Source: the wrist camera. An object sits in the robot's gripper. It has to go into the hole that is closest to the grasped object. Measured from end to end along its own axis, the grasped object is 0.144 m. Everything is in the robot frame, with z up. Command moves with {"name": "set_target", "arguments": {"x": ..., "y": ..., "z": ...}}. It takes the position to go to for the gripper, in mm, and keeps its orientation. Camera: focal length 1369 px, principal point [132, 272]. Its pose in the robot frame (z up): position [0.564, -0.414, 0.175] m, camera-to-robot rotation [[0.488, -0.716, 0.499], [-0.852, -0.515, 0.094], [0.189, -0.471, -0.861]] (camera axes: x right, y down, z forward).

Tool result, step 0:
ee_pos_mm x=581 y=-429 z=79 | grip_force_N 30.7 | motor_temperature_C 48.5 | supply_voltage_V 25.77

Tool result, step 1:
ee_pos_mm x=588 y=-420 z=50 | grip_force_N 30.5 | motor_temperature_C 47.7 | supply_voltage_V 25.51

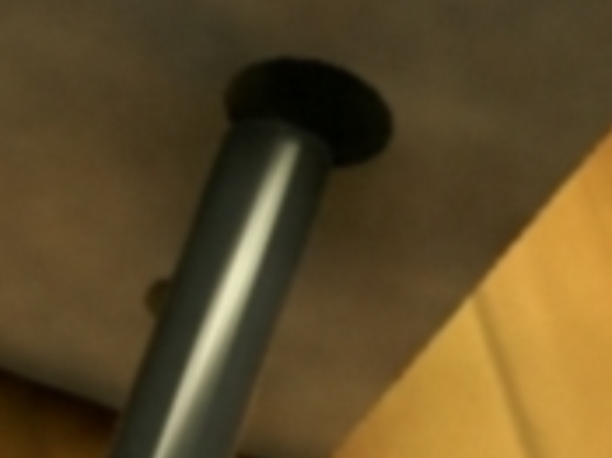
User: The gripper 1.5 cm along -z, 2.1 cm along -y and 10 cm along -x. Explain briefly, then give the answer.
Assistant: Now at x=588 y=-420 z=50
Move by x=-100 y=-21 z=-15
x: 588 - 100 = 488
y: -420 - 21 = -441
z: 50 - 15 = 35
Answer: {"name": "set_target", "arguments": {"x": 488, "y": -441, "z": 35}}
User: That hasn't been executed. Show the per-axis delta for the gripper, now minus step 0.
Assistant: x=7 y=9 z=-29
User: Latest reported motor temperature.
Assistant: 47.7 C
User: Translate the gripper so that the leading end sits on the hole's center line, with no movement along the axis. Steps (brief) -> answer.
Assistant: Now at x=588 y=-420 z=50
Move by x=0 y=-2 z=1
x: 588 + 0 = 588
y: -420 - 2 = -422
z: 50 + 1 = 51
Answer: {"name": "set_target", "arguments": {"x": 588, "y": -422, "z": 51}}
